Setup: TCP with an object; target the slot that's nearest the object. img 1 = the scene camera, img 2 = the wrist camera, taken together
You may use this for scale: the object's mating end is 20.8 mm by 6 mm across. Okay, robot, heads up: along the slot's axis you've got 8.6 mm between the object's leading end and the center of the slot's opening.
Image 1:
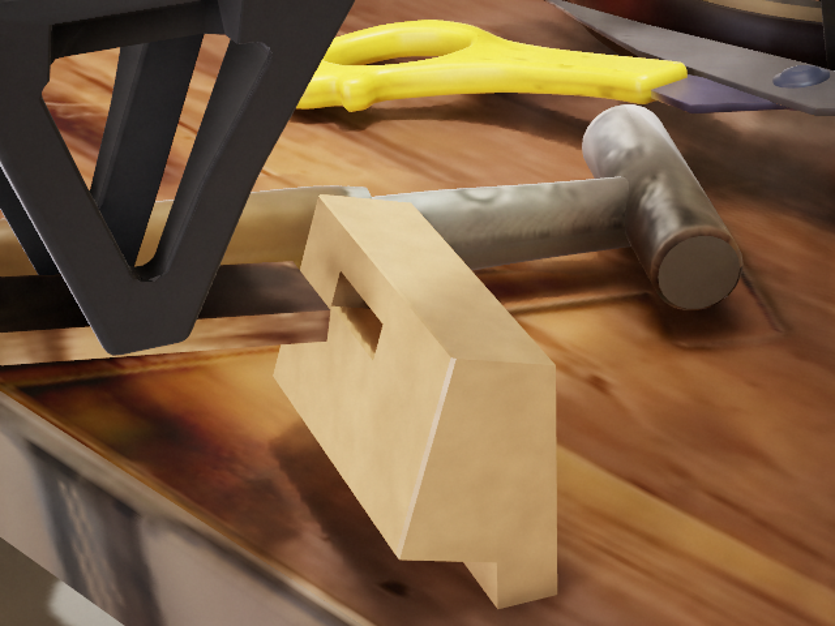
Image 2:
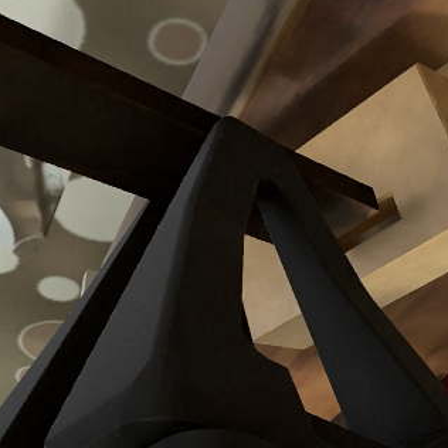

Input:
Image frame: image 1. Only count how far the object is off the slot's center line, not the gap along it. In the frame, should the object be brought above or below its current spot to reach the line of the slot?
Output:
Below

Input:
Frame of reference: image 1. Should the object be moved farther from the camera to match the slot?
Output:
No

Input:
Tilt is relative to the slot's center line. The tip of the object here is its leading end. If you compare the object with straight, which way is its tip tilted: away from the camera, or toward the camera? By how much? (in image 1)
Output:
Toward the camera, 2 degrees

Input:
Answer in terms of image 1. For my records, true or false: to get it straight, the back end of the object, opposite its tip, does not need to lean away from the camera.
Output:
True

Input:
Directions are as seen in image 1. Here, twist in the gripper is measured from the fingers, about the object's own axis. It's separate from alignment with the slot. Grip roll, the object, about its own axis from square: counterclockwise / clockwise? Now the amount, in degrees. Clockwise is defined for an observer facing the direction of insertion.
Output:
Counterclockwise, 1°
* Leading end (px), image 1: (311, 300)
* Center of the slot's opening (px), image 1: (356, 314)
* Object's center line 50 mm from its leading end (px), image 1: (34, 317)
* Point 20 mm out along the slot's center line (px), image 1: (252, 307)
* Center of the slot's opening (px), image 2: (357, 228)
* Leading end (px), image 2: (340, 223)
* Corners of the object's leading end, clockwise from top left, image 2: (304, 234), (373, 188), (380, 211), (309, 258)
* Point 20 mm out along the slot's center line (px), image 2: (298, 211)
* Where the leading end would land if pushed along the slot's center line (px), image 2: (365, 230)
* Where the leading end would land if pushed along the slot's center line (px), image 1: (355, 303)

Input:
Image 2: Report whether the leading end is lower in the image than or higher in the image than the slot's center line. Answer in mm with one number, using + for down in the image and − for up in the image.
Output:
0.1
